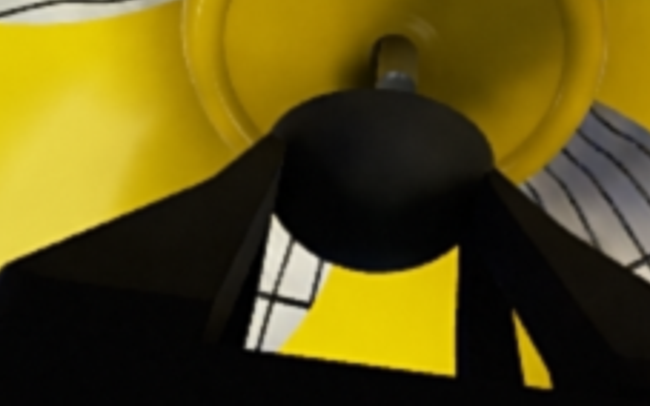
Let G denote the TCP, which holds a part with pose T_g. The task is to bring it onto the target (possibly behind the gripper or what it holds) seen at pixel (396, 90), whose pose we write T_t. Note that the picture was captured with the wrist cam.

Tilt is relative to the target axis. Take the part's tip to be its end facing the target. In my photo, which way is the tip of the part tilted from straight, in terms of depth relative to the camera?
Toward the camera
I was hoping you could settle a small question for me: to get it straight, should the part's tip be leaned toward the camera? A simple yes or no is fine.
No
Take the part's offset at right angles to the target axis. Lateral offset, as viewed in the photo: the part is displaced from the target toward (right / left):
Left
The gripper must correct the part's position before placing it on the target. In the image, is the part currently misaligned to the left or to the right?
To the left
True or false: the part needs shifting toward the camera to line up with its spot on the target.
True
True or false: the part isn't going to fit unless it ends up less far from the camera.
True
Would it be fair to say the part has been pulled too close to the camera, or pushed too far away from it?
pushed
